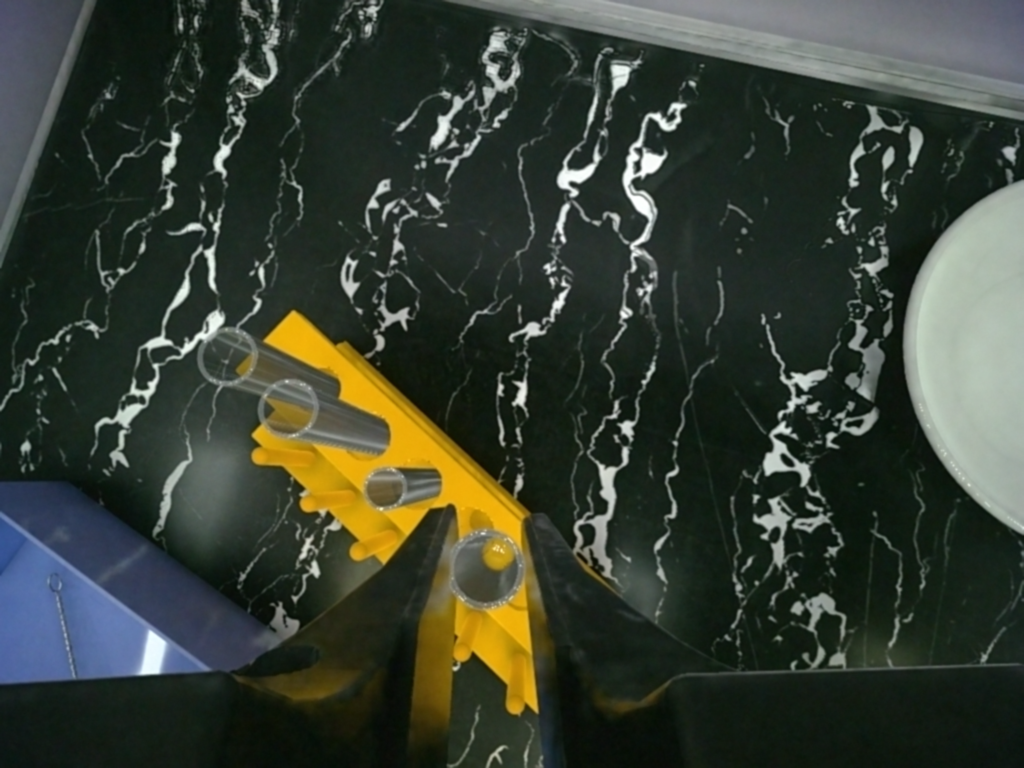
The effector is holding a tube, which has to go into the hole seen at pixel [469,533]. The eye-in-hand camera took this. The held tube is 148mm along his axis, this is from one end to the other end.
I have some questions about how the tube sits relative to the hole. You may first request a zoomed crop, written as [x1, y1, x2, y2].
[380, 480, 570, 670]
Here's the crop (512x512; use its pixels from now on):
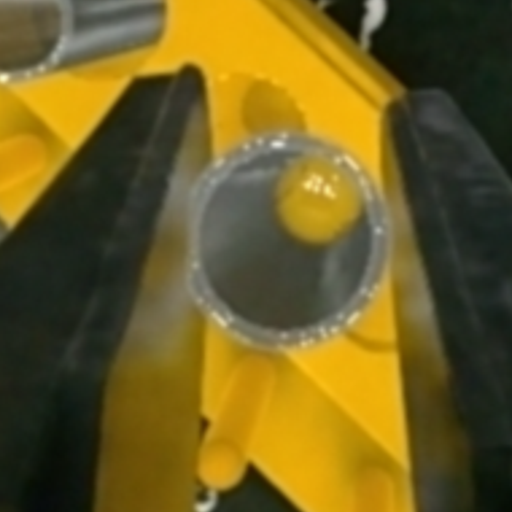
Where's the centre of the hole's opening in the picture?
[241, 143]
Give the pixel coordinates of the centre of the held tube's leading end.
[320, 197]
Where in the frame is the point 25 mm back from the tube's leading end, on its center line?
[317, 200]
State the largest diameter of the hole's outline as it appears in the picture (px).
138
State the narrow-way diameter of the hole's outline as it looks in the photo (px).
132
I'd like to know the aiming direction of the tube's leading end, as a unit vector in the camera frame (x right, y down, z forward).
[0.00, 0.23, 0.97]
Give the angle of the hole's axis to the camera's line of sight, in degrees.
7
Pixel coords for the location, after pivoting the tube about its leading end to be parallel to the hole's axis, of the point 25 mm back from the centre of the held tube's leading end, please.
[311, 218]
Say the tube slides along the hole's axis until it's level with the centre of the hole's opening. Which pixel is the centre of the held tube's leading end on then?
[324, 186]
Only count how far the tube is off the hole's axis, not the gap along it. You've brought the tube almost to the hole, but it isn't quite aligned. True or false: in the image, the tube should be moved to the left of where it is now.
True
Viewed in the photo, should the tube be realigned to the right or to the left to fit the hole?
Left
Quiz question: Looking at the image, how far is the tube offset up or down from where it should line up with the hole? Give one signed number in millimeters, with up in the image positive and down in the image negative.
-7 mm
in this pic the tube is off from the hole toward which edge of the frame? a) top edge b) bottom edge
b
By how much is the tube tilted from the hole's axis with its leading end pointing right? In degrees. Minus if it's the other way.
-2
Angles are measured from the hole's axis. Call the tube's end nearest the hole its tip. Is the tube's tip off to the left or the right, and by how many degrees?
The left, 2°
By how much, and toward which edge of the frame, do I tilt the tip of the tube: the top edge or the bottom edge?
6° toward the top edge
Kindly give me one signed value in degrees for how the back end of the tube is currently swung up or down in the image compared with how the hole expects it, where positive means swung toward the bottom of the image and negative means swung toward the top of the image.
-6°
